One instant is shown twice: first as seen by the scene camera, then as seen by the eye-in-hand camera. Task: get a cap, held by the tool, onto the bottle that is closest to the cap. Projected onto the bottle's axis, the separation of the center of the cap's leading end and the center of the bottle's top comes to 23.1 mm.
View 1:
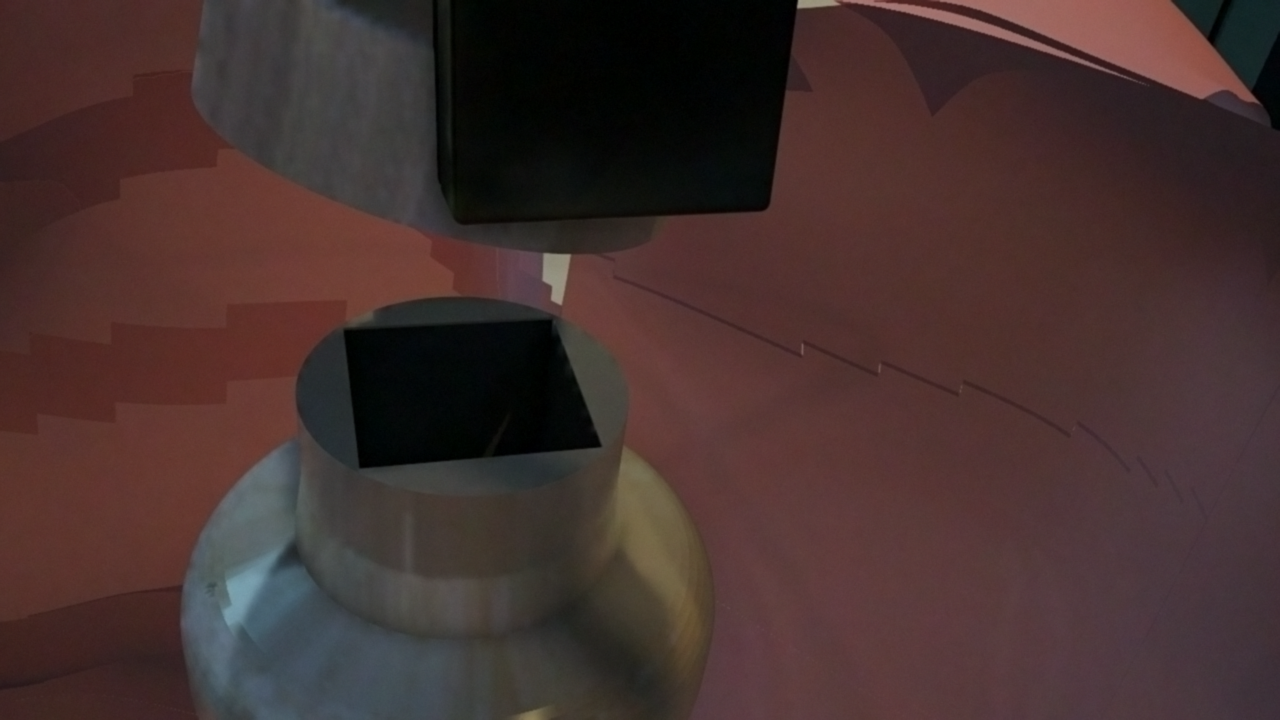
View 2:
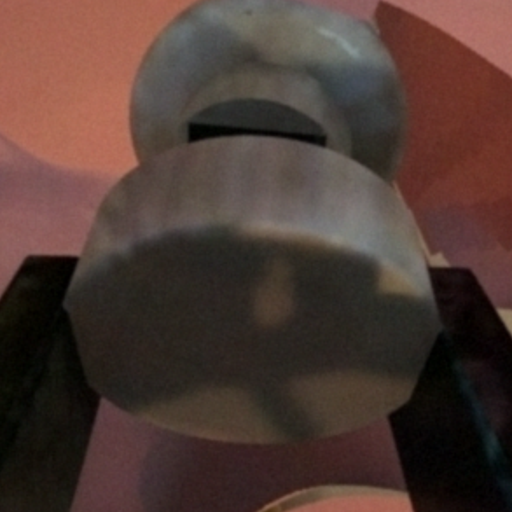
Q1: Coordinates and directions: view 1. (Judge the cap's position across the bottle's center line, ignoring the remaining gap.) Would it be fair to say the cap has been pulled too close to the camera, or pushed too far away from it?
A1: pushed
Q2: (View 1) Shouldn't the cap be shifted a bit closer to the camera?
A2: Yes
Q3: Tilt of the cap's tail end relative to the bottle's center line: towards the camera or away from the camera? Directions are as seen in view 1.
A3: away
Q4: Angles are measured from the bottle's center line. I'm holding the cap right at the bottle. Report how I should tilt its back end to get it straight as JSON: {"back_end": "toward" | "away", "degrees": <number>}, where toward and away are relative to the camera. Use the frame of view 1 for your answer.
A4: {"back_end": "toward", "degrees": 6}
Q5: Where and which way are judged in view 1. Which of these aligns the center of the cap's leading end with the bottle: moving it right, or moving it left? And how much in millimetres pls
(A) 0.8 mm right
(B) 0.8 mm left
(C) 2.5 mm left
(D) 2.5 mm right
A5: D
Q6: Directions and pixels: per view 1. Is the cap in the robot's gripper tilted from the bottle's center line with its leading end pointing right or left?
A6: left
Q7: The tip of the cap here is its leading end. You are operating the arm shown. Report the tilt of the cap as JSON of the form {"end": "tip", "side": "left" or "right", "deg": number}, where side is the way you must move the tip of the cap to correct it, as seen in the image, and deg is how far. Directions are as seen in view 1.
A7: {"end": "tip", "side": "right", "deg": 13}
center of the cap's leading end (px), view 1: [444, 142]
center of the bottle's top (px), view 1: [466, 382]
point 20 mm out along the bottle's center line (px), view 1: [473, 188]
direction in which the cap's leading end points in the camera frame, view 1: [-0.32, 0.84, 0.43]
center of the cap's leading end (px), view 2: [254, 267]
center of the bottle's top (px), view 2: [253, 190]
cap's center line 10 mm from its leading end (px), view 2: [250, 339]
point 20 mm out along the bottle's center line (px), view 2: [238, 264]
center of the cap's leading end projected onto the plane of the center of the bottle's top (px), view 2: [268, 180]
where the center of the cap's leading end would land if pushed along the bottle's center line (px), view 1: [439, 370]
